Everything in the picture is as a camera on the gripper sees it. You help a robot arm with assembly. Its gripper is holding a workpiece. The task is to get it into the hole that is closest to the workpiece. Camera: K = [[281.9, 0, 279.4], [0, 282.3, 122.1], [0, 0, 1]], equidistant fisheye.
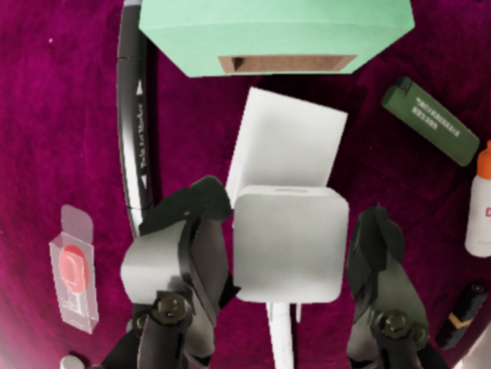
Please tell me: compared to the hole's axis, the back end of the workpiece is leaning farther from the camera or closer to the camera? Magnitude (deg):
0 degrees
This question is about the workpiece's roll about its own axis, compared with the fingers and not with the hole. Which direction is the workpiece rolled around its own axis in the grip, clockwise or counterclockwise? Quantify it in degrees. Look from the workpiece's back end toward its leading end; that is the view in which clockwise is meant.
clockwise, 2 degrees
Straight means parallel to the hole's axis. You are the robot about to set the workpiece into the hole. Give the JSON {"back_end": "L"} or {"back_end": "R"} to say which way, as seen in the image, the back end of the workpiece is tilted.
{"back_end": "L"}
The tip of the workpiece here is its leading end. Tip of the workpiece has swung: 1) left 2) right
2
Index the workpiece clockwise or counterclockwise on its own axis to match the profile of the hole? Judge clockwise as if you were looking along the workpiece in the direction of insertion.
clockwise
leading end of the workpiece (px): [291, 190]
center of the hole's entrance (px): [286, 64]
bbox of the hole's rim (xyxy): [231, 56, 344, 71]
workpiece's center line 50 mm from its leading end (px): [285, 296]
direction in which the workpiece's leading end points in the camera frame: [0.04, -1.00, 0.07]
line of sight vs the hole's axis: 75 degrees
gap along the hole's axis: 53.0 mm
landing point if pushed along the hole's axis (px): [285, 62]
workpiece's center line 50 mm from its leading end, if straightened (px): [294, 296]
